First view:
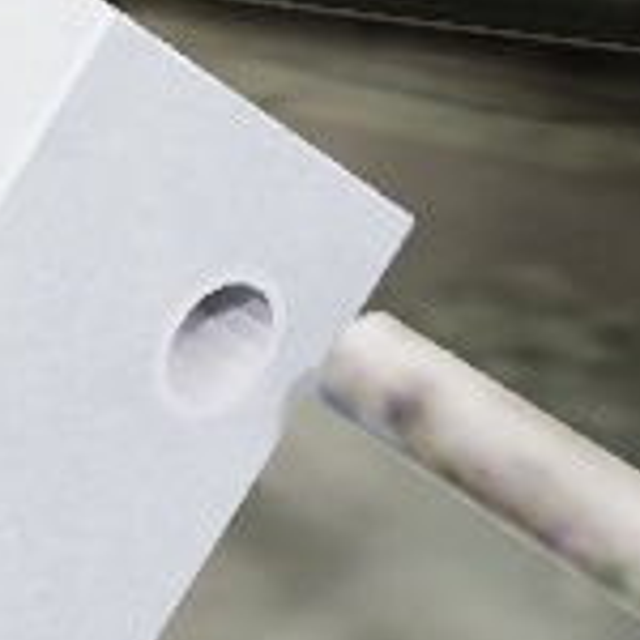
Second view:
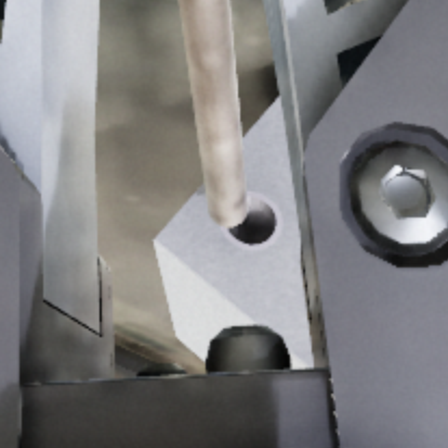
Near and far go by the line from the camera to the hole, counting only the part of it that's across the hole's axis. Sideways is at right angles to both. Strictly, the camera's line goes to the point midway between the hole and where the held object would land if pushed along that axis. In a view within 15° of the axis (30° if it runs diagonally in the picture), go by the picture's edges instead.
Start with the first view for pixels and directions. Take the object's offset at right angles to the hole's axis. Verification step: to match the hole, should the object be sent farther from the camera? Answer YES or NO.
NO

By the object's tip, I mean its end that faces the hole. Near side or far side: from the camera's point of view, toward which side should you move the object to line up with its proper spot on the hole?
Near side

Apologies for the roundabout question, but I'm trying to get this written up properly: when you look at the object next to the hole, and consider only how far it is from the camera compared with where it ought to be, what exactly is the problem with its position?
It's too far from the camera

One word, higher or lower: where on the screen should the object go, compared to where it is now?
lower

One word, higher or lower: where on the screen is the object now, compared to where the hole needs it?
higher
